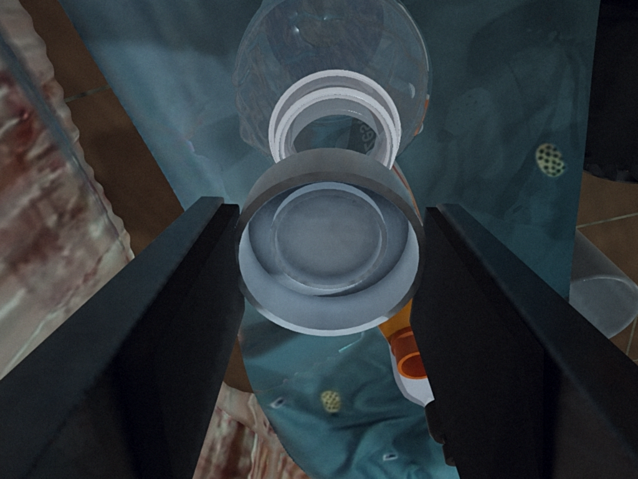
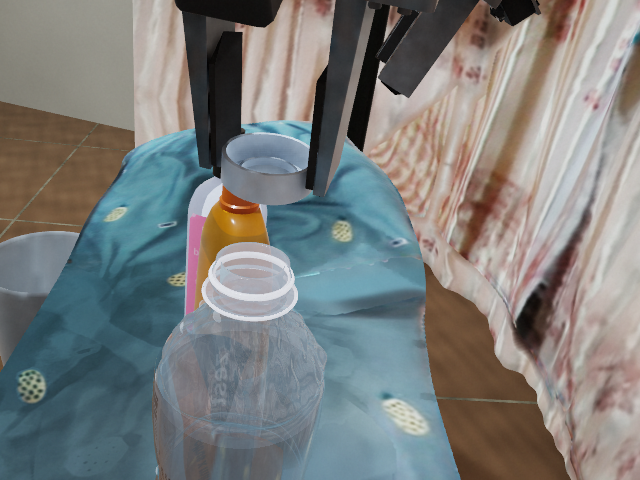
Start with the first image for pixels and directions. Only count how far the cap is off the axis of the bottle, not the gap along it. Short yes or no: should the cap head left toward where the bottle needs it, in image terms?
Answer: No

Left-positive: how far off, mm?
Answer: 3 mm

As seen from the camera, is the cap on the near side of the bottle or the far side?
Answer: near

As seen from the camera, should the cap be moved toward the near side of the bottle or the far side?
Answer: far

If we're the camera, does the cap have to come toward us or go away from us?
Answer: away from us

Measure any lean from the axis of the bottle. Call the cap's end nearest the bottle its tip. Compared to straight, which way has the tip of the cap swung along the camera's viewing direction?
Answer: Away from the camera

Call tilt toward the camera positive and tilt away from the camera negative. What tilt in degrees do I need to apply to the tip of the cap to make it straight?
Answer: +5.8°

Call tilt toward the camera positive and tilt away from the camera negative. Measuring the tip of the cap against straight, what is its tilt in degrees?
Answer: -5.8°
